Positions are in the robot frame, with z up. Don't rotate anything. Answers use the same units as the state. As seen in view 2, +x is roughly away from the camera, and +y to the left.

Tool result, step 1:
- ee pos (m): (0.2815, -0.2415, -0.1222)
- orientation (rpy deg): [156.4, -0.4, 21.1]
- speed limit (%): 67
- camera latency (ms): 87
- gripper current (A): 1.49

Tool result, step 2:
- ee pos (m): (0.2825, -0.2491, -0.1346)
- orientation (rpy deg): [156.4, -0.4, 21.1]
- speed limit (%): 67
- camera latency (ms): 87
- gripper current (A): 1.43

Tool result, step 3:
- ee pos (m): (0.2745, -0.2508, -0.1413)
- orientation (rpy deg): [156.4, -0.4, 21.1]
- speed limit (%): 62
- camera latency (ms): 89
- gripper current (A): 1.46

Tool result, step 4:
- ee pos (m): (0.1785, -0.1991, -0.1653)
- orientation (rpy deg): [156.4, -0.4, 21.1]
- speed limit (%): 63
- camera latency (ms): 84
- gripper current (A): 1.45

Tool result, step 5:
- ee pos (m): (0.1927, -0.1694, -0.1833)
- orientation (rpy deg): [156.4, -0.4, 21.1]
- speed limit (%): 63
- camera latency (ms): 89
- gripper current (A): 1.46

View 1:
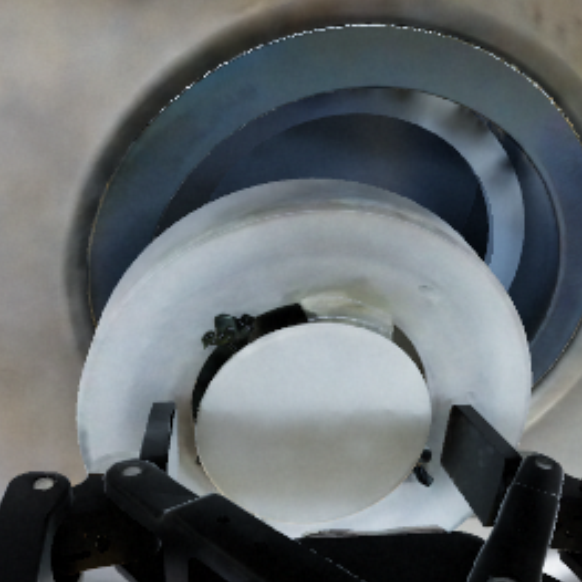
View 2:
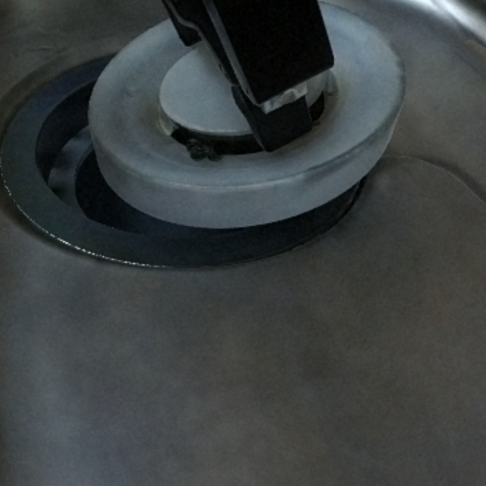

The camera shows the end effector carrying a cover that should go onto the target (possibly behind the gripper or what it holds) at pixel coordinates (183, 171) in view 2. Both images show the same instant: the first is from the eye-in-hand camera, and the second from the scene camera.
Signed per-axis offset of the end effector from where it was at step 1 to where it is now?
(-0.0888, 0.0721, -0.0611)
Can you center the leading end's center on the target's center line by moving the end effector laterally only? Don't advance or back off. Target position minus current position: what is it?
(0.0120, 0.0265, 0.0000)
